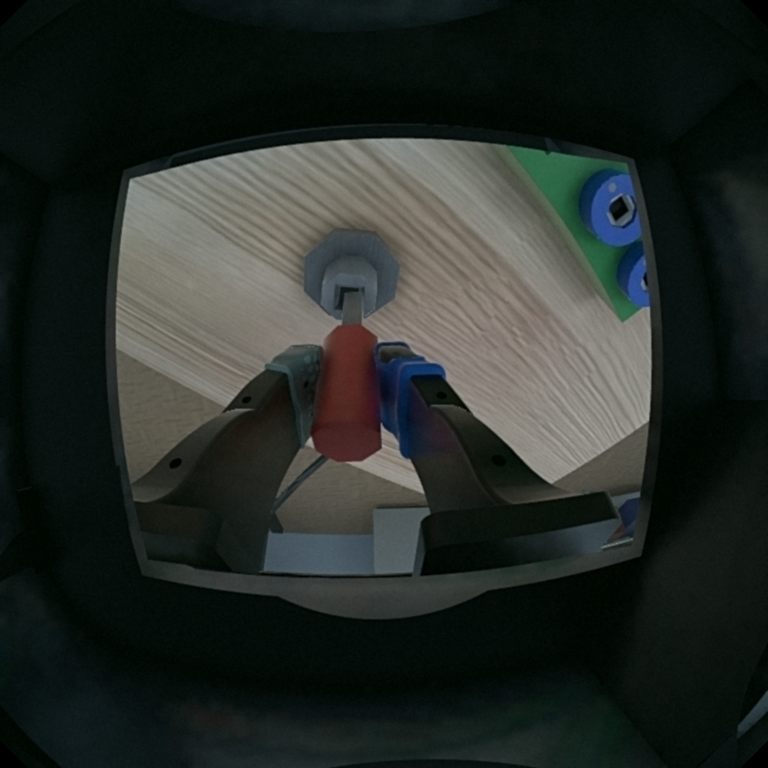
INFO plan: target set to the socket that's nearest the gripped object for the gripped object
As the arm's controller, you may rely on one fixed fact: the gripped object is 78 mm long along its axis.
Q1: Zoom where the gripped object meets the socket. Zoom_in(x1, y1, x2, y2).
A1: zoom_in(290, 250, 390, 350)
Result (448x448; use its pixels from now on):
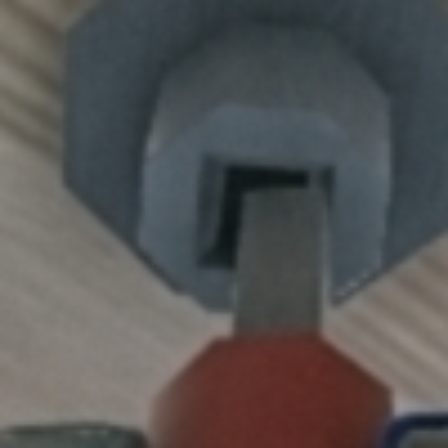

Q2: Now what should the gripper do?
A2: Turn the gripped object 8.9 deg clockwise, as seen from its back end. Move the gripped object 2 mm left and 2 mm to the far side. Then push it straight in.

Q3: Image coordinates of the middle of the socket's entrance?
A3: (263, 216)

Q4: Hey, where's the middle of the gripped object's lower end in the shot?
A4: (288, 214)

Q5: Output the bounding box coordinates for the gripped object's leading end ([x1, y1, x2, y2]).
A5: [248, 180, 327, 247]

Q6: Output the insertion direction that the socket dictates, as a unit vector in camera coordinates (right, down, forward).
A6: [-0.03, -0.68, 0.73]

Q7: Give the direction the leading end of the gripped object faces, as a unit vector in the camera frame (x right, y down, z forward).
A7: [-0.04, -0.69, 0.73]

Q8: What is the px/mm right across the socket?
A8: 10.2

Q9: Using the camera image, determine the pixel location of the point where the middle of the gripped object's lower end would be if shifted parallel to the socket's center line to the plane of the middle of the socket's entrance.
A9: (289, 204)
